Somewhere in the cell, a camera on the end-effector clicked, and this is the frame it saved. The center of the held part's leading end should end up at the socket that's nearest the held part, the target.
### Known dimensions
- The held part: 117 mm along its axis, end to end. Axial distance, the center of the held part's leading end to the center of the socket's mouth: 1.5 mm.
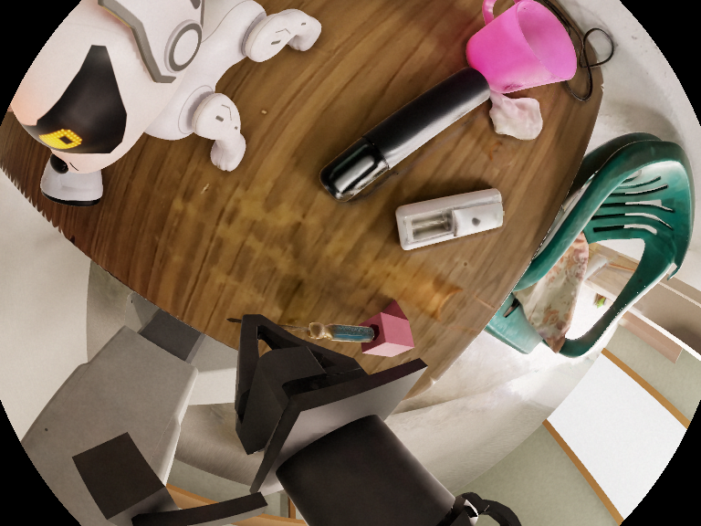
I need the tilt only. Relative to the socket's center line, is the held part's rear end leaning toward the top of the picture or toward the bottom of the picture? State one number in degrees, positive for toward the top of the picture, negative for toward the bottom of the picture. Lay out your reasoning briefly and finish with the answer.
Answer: Leading end at x=371, y=334
50 mm back along its center line: x=316, y=330
If it were straight, that would be at x=322, y=323
The difference has a component of 8.6 px toward the bottom of the picture
At about 1.36 px/mm, that's 8.6 / 1.36 = 6.3 mm
Its rear end leans asin(6.3 / 50) = 7° that way, so its leading end points toward the top of the picture
Final answer: -7

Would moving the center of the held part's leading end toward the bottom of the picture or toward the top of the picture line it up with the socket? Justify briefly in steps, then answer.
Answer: Leading end at x=371, y=334, socket at x=372, y=332
Gap along the axis ≈ 1.5 mm
Pushed straight in, it lands at x=372, y=335
Its miss has a component of 2.5 px toward the bottom of the picture
Scale that way ≈ 1.18 px/mm
Offset = 2.5 / 1.18 = 2.1 mm
Final answer: up

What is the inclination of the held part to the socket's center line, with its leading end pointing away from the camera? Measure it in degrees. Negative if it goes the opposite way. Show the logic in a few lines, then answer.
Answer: If it were straight, the held part would be seen about 46° from end-on
It's seen about 53° from end-on
Its rear end leans 53 - 46 = 7° further from the camera, so its leading end points nearer to the camera
Final answer: -7

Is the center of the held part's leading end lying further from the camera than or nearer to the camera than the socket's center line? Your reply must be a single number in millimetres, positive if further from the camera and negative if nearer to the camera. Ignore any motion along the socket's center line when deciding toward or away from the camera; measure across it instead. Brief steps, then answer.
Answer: Leading end at x=371, y=334, socket at x=372, y=332
Gap along the axis ≈ 1.5 mm
Pushed straight in, it lands at x=372, y=335
Its miss has a component of 0.4 px nearer to the camera
Scale that way ≈ 0.83 px/mm
Offset = 0.4 / 0.83 = 0.5 mm
Final answer: -0.5

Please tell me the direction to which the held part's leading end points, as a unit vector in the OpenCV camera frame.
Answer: [0.85, 0.20, 0.49]

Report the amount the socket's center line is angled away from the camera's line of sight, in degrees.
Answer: 46
